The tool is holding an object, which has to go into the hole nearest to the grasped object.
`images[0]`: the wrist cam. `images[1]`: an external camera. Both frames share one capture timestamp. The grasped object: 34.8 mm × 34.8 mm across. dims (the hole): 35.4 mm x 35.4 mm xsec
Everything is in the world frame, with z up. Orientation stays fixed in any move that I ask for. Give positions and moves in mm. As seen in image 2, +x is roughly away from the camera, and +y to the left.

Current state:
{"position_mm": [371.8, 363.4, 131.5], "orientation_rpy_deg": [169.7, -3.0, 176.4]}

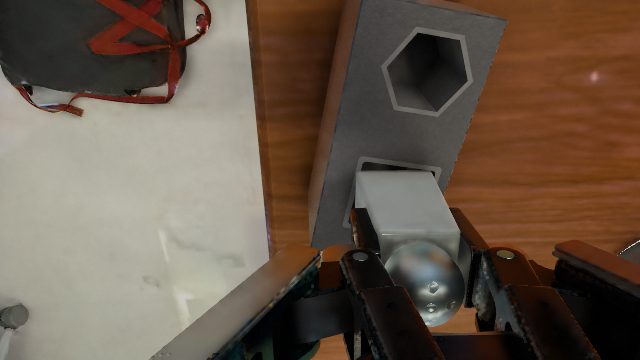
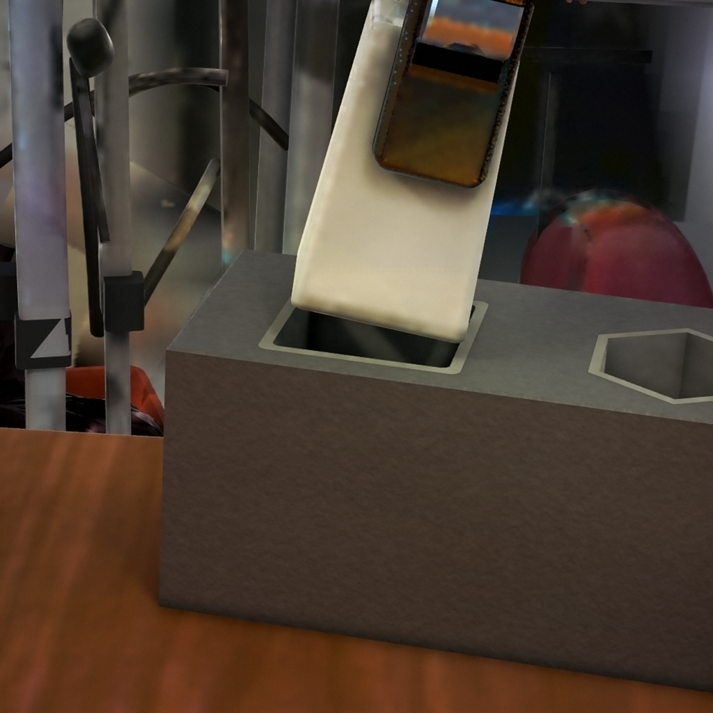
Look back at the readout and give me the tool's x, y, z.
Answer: [371.8, 363.4, 131.5]
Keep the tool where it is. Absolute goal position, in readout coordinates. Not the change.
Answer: [371.8, 363.4, 131.5]
